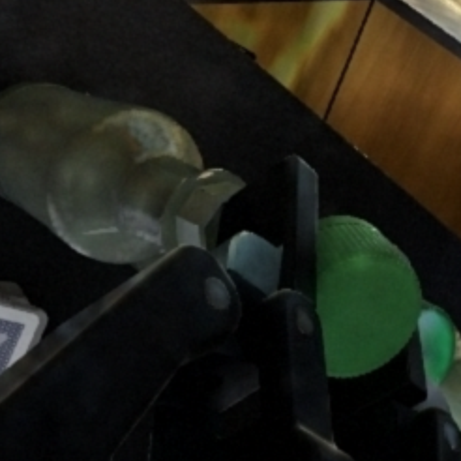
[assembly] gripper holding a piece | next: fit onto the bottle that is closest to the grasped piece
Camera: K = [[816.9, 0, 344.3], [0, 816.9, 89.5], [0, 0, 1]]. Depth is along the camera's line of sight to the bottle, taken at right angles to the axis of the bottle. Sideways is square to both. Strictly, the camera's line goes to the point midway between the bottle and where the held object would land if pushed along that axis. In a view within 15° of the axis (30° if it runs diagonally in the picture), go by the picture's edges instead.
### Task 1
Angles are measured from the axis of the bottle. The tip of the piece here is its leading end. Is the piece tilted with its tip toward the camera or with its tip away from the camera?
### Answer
It's tilted 7.5° with its tip away from the camera.

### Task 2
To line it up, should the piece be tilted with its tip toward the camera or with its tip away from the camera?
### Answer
Tilt it 7.5° with its tip toward the camera.

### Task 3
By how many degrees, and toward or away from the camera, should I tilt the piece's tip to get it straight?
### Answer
7.5 degrees, toward the camera.

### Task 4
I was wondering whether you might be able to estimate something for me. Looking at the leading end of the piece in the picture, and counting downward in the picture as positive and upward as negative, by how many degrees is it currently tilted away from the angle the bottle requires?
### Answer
-16.4°

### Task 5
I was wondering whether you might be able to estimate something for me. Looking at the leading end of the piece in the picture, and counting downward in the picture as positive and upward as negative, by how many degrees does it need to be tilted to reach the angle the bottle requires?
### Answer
+16.4°

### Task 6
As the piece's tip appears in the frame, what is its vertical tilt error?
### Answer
Tip tilted up
